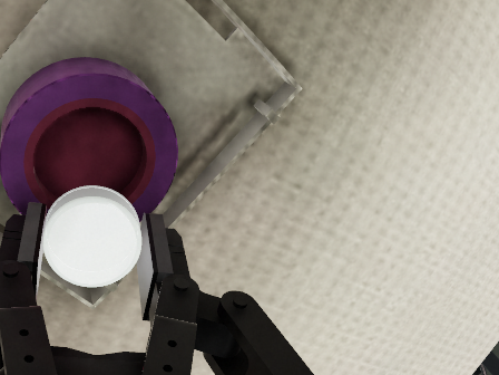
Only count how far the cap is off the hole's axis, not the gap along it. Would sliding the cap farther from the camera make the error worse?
Yes

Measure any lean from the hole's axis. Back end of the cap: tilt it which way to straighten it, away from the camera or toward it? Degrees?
Away from the camera, 8.6°

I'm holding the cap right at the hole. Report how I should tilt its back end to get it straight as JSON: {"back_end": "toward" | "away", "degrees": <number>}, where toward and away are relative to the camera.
{"back_end": "away", "degrees": 8.6}

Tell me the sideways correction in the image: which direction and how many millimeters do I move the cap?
Right, 6.6 mm

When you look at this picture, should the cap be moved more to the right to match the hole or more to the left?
right

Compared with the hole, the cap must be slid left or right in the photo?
Right

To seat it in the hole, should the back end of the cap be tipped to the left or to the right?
right

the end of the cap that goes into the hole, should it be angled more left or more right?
left
